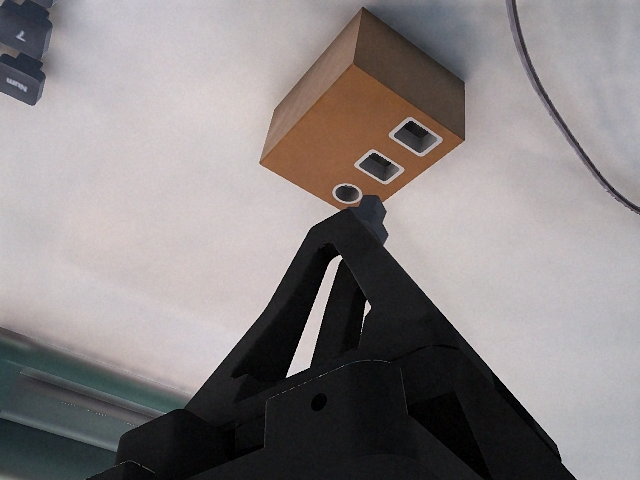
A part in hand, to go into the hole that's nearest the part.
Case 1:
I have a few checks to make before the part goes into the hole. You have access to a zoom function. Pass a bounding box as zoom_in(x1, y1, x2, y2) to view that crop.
zoom_in(300, 70, 460, 230)
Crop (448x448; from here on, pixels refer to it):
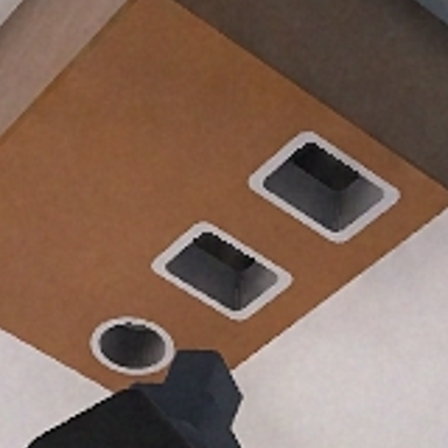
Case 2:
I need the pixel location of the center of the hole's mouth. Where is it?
(221, 272)
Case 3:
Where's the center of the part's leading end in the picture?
(209, 374)
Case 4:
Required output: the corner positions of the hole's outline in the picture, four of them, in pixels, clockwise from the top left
(161, 268), (206, 229), (283, 277), (236, 314)
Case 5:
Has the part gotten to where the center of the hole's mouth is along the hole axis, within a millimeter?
No
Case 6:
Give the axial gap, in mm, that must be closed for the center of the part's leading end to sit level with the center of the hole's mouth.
20.2 mm
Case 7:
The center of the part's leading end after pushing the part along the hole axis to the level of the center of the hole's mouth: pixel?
(224, 245)
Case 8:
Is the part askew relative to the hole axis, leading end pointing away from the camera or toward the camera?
Toward
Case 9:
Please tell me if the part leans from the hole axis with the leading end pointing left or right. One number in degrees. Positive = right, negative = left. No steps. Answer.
+13
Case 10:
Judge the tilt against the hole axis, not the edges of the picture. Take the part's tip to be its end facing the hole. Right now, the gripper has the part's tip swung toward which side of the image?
Right
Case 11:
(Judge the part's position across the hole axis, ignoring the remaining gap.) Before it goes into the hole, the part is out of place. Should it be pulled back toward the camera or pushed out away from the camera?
Pushed out
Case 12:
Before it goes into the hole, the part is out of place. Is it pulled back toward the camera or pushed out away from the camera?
Pulled back
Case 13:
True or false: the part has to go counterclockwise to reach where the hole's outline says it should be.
True.
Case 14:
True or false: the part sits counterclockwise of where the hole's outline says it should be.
False.
